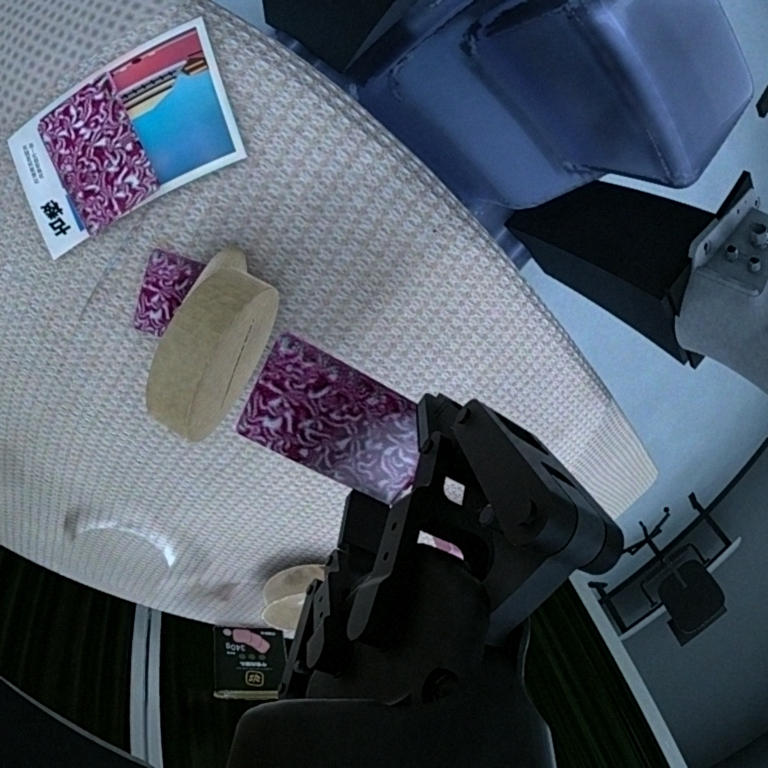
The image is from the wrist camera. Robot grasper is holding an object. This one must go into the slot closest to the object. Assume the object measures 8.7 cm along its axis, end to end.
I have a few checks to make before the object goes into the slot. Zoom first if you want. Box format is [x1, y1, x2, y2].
[120, 160, 550, 590]
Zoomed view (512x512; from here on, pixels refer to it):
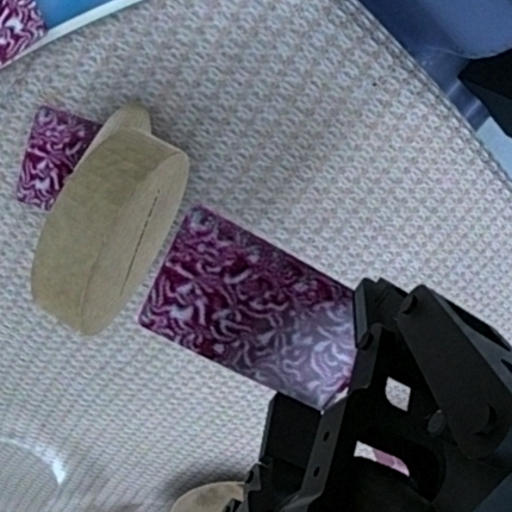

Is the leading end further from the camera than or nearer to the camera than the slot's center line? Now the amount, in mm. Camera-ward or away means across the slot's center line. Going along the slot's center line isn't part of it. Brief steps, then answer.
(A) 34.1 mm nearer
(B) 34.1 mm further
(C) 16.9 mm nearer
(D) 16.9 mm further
Leading end at [161, 266], slot at [137, 246]
Gap along the axis ≈ 20.2 mm
Pushed straight in, it lands at [115, 240]
Its miss has a component of 22.5 px nearer to the camera
Scale that way ≈ 0.66 px/mm
Offset = 22.5 / 0.66 = 34.1 mm
So: A

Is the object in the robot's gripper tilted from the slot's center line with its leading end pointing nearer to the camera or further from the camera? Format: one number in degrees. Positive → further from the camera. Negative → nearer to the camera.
-6
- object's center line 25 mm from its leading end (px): [221, 299]
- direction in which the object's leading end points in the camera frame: [-0.85, -0.47, -0.22]
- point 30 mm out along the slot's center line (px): [196, 278]
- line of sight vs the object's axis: 85 deg
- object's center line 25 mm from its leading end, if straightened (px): [221, 299]
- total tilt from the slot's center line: 6 deg
